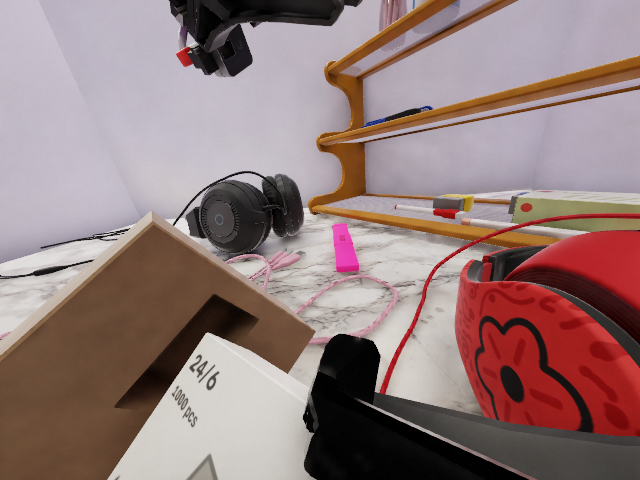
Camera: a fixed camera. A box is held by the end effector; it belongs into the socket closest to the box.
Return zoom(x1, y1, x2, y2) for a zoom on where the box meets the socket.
zoom(30, 180, 330, 480)
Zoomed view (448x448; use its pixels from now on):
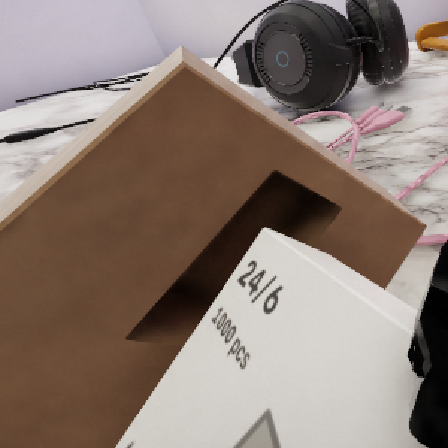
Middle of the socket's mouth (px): x=252, y=262
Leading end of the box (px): x=240, y=338
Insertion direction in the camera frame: [-0.63, -0.21, 0.75]
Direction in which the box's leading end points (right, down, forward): [-0.77, 0.00, 0.64]
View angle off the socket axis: 39°
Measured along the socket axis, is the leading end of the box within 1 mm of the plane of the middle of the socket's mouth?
No
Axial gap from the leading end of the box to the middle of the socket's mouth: 15 mm
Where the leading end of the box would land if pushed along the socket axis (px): x=228, y=275
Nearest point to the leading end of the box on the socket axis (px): x=269, y=319
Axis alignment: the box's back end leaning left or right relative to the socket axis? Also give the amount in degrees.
12° right
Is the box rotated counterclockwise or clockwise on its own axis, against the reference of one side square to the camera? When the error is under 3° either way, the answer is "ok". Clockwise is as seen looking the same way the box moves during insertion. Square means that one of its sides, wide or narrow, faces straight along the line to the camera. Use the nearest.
Counterclockwise
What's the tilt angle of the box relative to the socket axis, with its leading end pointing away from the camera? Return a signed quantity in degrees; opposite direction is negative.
10
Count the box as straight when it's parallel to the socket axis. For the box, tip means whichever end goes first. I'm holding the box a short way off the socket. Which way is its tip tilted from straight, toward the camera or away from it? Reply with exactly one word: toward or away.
away
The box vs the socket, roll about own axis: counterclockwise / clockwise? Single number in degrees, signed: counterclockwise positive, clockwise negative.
-1
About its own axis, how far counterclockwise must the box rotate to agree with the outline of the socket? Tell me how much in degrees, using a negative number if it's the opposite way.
1
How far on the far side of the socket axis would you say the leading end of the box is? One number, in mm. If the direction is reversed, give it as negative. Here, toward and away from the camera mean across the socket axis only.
0
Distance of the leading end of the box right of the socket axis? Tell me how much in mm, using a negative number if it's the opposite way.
-4
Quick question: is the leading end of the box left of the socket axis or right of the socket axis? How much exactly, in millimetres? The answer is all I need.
4 mm left
